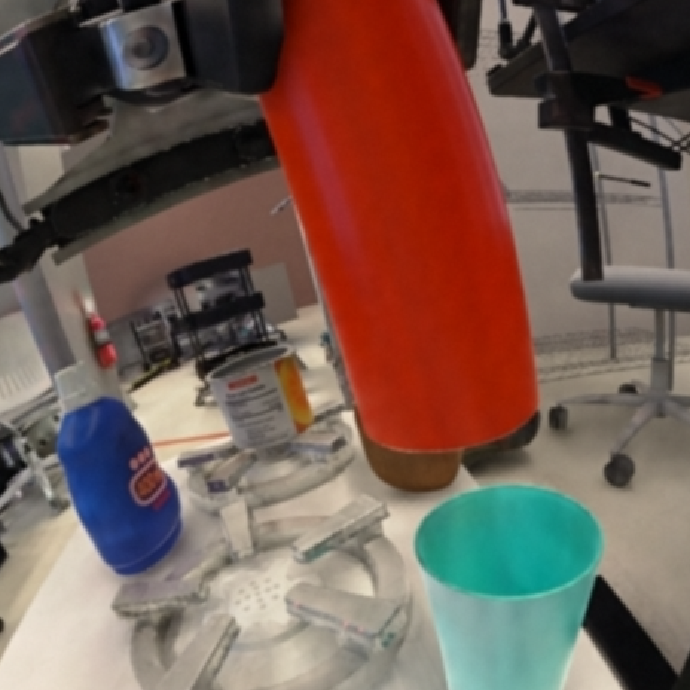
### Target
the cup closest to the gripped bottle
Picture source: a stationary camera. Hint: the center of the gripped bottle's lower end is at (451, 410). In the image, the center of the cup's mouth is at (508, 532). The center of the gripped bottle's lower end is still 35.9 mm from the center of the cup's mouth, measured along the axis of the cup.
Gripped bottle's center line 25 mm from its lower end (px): (424, 288)
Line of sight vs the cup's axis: 55°
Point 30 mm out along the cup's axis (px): (503, 419)
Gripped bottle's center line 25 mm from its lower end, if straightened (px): (431, 286)
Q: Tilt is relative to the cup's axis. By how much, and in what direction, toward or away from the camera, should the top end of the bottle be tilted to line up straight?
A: 3° away from the camera
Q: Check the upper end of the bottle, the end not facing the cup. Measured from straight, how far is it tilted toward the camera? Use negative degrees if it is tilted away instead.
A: 3°
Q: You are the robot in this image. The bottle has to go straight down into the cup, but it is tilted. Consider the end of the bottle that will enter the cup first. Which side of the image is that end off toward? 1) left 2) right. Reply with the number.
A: 2
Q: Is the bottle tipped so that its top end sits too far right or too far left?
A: left
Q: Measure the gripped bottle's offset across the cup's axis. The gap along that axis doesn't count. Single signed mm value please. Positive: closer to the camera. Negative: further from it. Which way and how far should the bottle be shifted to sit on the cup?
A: -7.8
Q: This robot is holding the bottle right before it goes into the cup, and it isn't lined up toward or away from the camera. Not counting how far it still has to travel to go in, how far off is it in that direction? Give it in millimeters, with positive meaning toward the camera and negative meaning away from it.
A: +7.8 mm
